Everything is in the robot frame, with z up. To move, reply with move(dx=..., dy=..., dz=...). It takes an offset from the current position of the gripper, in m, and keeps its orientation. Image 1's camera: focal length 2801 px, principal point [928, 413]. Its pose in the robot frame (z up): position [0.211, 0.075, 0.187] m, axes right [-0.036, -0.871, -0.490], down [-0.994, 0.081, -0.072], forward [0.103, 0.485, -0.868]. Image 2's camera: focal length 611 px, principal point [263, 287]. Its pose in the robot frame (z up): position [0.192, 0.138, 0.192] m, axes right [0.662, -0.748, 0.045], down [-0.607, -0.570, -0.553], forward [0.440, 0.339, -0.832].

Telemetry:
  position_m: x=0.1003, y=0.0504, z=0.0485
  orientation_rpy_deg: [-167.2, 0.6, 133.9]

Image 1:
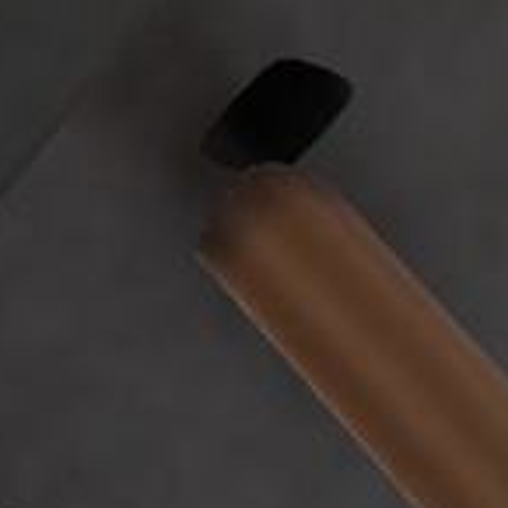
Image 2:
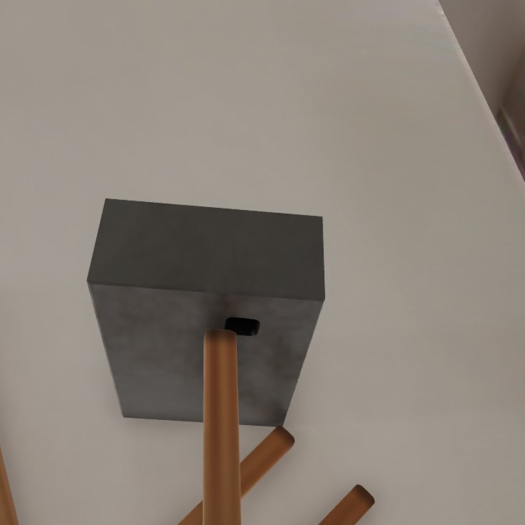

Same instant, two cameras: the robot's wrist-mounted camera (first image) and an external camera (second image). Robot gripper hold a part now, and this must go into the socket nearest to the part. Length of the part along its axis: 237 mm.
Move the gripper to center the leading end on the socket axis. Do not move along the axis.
move(dx=0.0033, dy=-0.0040, dz=0.0008)

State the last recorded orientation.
[-167.2, 0.6, 133.9]
